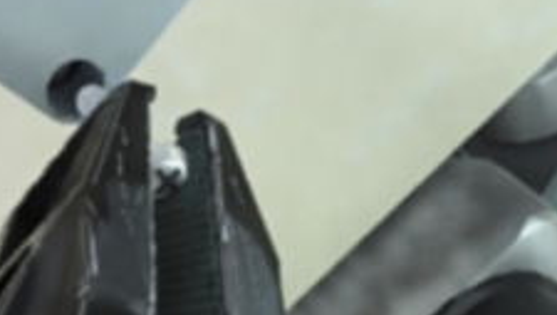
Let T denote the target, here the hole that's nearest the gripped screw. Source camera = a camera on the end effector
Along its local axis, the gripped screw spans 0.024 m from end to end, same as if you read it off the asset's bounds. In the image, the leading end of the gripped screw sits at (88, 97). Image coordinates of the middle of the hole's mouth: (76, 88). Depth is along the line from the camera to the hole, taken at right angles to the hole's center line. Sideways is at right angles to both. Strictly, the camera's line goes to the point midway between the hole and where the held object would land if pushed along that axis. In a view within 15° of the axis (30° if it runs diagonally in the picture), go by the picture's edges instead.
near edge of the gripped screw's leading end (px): (79, 87)
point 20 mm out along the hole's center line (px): (138, 154)
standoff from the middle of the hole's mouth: 1.0 mm
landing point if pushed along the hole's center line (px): (86, 94)

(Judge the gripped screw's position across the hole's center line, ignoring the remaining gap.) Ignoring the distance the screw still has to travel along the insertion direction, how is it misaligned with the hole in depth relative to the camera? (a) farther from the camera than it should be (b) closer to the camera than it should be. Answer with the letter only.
a
